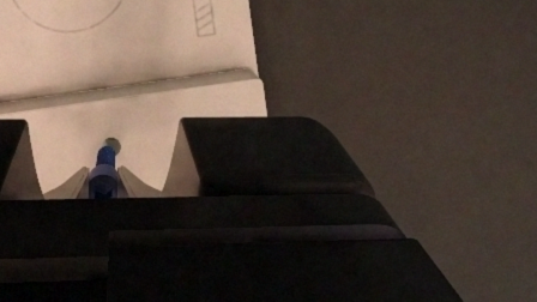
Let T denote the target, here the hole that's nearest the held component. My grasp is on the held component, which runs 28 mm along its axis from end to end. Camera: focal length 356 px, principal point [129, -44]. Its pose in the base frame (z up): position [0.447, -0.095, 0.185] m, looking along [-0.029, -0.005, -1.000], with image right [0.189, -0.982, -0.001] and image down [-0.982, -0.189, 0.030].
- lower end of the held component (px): [106, 154]
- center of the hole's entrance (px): [111, 147]
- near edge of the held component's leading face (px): [107, 145]
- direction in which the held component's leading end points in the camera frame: [-0.01, 0.05, 1.00]
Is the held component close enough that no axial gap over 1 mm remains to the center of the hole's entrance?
no
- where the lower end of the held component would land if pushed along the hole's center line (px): [107, 150]
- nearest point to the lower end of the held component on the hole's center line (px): [110, 151]
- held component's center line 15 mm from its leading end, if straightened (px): [104, 175]
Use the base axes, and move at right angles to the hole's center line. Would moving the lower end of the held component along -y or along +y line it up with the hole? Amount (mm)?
2 mm -y
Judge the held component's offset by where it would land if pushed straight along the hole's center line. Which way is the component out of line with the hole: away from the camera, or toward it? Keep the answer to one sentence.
It is out of line away from the camera.
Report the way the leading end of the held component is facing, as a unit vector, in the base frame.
[-0.08, -0.01, -1.00]
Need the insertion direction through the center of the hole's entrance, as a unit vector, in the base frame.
[0.00, 0.00, -1.00]
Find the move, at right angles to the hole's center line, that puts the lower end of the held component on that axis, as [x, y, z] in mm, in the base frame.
[1.7, -1.7, 0.0]
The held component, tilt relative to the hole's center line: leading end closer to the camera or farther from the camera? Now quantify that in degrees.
5 degrees farther
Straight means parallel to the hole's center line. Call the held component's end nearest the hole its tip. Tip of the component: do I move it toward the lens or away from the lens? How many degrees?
Toward the lens, 5°
